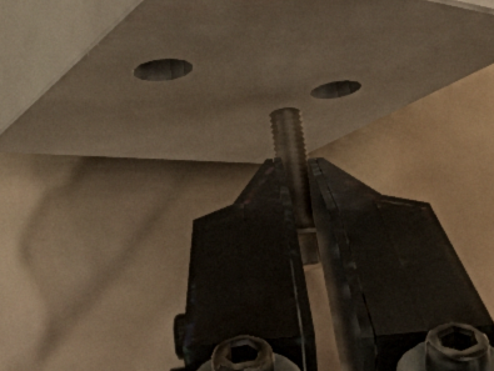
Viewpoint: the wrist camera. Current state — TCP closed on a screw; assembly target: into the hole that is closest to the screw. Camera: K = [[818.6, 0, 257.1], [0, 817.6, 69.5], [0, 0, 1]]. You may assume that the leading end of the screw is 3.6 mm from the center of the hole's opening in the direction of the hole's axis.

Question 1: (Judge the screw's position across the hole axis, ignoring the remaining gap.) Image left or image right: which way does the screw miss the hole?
Image left
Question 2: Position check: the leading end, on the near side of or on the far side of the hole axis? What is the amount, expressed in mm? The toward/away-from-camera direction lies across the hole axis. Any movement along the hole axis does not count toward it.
3.8 mm to the near side
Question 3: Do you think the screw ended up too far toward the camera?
Yes
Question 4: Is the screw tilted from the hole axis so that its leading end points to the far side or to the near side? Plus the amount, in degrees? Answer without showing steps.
0 degrees
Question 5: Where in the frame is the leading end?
(284, 111)
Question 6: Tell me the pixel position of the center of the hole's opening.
(335, 89)
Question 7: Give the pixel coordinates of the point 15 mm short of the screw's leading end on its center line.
(297, 197)
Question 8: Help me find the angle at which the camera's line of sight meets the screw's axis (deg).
73
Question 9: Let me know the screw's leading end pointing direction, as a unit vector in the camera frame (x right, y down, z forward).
[-0.13, -0.93, 0.35]
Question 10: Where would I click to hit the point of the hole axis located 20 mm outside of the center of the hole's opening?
(356, 200)
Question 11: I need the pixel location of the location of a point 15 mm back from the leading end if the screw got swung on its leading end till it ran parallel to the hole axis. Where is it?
(298, 197)
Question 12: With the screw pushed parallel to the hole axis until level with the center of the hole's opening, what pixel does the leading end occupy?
(281, 91)
